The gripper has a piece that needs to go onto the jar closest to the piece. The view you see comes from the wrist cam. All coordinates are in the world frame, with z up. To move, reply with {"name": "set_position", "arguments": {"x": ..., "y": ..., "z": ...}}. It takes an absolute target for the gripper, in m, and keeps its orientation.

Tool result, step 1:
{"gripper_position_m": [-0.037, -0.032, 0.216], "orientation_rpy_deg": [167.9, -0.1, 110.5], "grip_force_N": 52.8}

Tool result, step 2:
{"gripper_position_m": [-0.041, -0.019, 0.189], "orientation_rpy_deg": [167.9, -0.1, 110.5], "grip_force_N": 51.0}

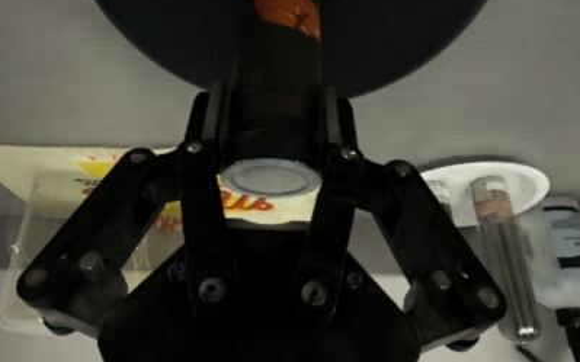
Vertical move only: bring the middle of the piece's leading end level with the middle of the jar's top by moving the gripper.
{"name": "set_position", "arguments": {"x": -0.041, "y": -0.019, "z": 0.182}}
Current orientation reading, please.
[167.9, -0.1, 110.5]
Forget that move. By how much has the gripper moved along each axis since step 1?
[-0.004, 0.013, -0.027]
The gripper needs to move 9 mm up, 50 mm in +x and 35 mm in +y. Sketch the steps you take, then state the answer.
Now at [-0.041, -0.019, 0.189]
Move by [0.050, 0.035, 0.009]
x: -0.041 + 0.050 = 0.009
y: -0.019 + 0.035 = 0.016
z: 0.189 + 0.009 = 0.198
Answer: {"name": "set_position", "arguments": {"x": 0.009, "y": 0.016, "z": 0.198}}
